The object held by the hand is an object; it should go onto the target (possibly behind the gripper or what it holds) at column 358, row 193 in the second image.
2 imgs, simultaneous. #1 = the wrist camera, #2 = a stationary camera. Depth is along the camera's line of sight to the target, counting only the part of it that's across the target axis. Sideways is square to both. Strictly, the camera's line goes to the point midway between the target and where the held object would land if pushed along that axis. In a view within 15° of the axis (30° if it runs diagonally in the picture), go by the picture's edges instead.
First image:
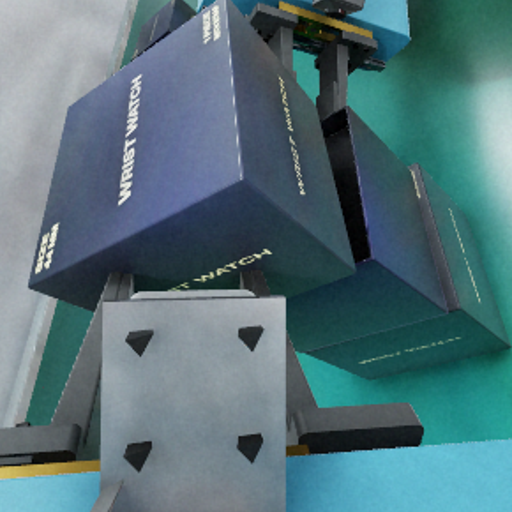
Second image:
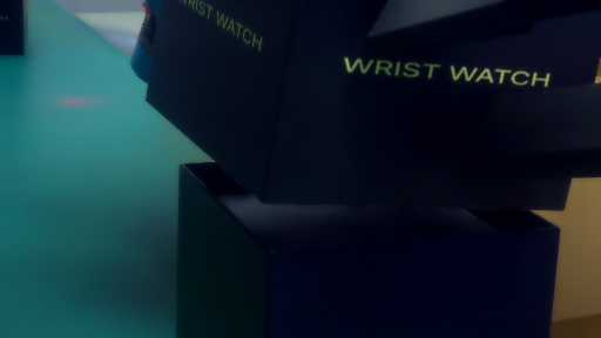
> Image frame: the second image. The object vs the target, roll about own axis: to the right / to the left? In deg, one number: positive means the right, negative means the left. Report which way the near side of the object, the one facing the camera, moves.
4
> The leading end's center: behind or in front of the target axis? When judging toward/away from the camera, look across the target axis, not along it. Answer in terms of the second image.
in front
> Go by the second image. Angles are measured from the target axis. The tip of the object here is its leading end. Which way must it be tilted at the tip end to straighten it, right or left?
right
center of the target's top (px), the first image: [281, 209]
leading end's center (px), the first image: [246, 217]
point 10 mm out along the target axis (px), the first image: [268, 200]
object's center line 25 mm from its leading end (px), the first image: [213, 193]
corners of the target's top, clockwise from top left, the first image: [221, 176], [348, 102], [375, 260], [212, 319]
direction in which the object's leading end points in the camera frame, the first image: [0.56, 0.46, 0.68]
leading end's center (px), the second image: [344, 153]
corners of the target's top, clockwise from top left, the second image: [176, 162], [427, 147], [564, 228], [267, 253]
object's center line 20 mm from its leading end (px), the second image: [357, 87]
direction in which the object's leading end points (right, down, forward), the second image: [-0.17, 0.95, 0.27]
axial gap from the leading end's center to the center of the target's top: 15.3 mm
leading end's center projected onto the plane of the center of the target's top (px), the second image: [342, 204]
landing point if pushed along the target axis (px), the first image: [267, 231]
